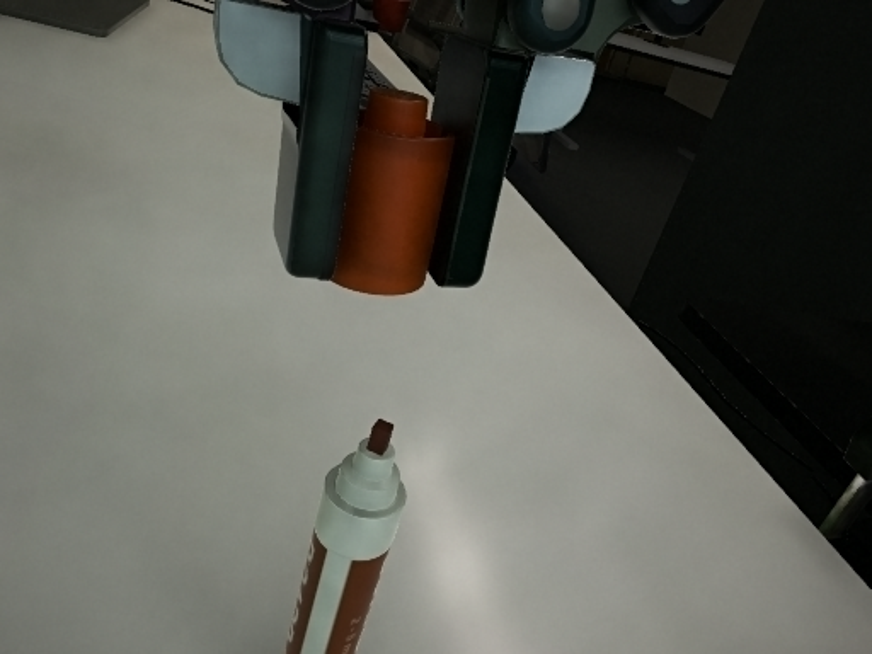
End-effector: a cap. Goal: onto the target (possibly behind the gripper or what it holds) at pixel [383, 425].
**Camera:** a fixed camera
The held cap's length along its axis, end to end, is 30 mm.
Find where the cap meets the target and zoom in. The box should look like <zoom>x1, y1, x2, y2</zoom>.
<zoom>100, 140, 540, 580</zoom>
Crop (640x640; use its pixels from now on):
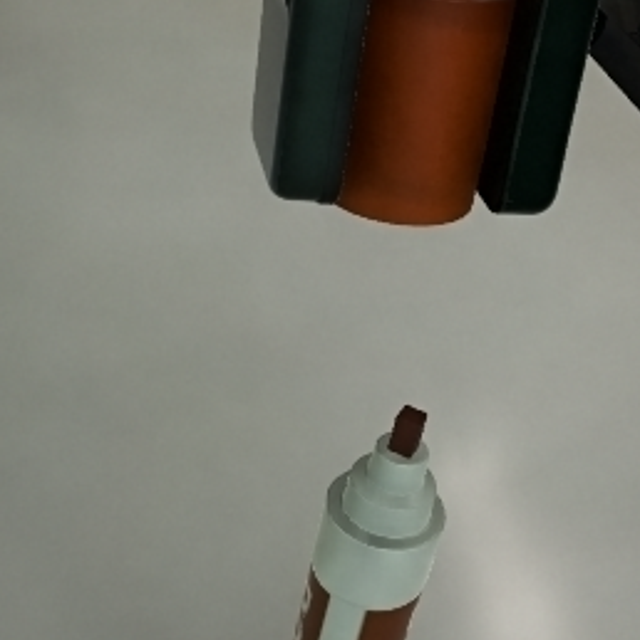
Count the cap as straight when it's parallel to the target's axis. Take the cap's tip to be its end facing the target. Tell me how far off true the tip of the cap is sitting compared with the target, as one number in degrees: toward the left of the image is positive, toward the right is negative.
-5°
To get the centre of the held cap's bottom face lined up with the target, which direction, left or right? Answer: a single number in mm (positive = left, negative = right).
-9
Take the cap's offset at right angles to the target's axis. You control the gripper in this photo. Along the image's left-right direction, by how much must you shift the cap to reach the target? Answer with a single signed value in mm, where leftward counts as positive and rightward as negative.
-9 mm
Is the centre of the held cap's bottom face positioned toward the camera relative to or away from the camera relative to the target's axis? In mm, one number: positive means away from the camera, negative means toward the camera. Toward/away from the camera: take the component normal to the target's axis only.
-5
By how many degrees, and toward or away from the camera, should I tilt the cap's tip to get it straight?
3 degrees, away from the camera.
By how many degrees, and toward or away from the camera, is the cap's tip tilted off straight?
3 degrees, toward the camera.
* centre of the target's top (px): (412, 414)
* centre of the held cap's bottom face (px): (396, 194)
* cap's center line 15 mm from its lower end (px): (414, 72)
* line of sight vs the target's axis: 54°
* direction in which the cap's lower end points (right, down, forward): [-0.17, 0.89, 0.43]
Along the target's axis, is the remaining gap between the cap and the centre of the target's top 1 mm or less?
no
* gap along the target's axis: 34 mm
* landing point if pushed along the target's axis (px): (341, 419)
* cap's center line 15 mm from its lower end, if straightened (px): (425, 76)
